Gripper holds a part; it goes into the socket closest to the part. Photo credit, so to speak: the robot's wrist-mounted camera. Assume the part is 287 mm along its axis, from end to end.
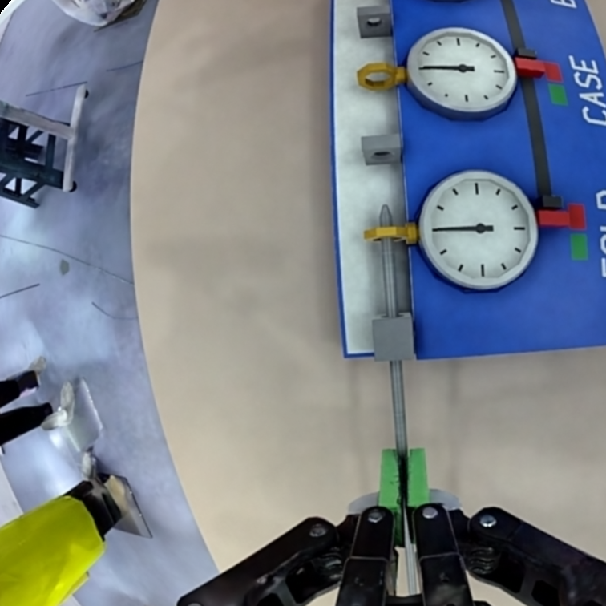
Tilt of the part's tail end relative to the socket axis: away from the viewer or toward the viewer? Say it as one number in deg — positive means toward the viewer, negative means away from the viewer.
1
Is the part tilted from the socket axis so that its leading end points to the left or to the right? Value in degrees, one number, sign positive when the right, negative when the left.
-1
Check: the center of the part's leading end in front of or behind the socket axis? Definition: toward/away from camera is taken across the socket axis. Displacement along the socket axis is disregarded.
In front
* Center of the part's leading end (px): [384, 204]
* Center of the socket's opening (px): [382, 155]
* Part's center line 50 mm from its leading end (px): [393, 332]
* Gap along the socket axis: 21.4 mm
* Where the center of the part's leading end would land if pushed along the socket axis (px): [382, 153]
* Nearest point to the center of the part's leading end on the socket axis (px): [385, 205]
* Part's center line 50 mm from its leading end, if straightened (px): [392, 332]
